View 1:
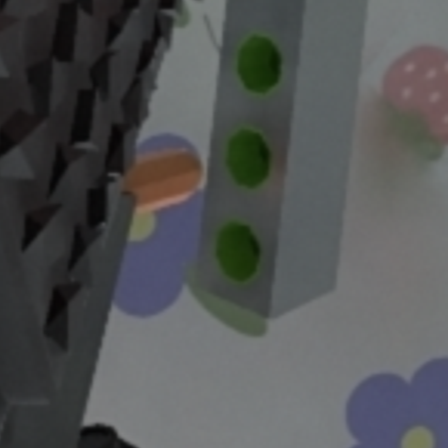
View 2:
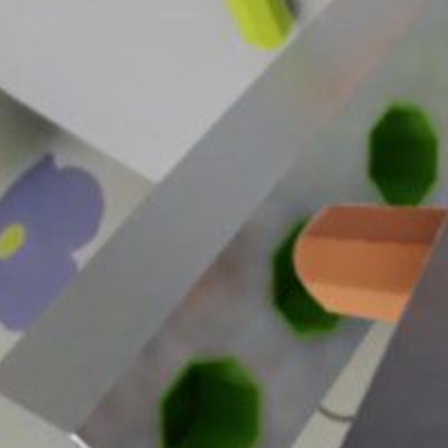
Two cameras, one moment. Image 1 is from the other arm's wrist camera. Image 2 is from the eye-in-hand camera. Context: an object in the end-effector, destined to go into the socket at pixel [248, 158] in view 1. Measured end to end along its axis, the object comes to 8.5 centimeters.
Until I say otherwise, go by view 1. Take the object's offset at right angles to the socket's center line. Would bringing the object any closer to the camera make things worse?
No
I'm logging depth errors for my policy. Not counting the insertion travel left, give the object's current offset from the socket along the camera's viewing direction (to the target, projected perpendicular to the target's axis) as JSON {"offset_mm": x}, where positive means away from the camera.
{"offset_mm": 13.6}
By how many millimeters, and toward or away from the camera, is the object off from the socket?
13.6 mm away from the camera.
